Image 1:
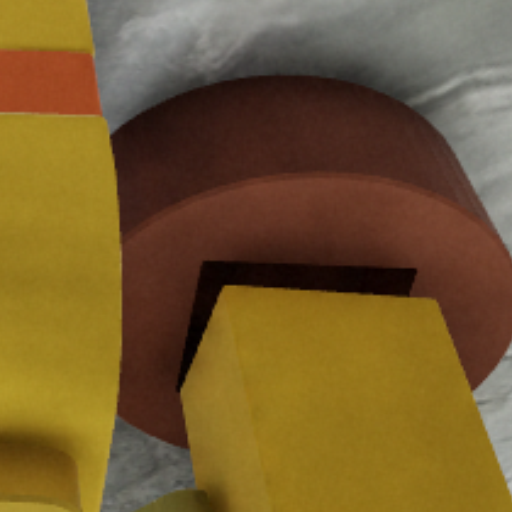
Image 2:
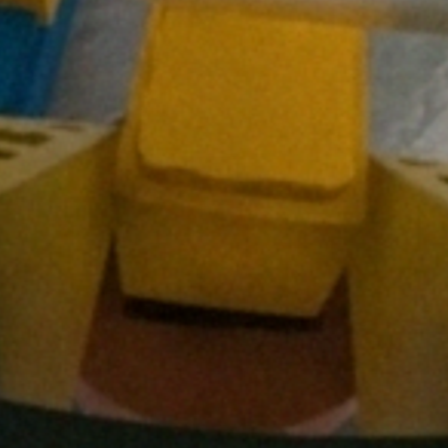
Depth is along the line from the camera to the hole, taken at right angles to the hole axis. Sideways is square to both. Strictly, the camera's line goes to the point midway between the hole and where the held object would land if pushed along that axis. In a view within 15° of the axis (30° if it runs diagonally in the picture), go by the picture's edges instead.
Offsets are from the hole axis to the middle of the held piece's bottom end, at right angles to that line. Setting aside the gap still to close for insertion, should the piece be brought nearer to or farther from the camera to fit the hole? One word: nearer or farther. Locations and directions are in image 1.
farther
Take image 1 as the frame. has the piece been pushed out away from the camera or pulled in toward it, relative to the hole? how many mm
pulled in toward the camera, 1.8 mm
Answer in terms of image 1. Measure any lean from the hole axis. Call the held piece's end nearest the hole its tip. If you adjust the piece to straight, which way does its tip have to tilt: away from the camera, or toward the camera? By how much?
Away from the camera, 7 degrees
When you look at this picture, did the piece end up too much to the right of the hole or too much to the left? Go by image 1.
right
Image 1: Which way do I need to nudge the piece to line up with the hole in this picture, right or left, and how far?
Left, 0.9 mm
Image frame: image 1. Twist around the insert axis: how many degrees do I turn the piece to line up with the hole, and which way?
3°, counterclockwise
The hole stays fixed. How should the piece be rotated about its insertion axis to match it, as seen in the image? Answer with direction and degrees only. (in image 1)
counterclockwise 3 degrees
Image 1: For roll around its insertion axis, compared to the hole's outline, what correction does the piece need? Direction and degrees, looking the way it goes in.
Counterclockwise 3°
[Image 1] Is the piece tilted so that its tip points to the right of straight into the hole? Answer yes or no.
yes
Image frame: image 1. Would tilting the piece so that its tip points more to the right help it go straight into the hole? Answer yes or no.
no
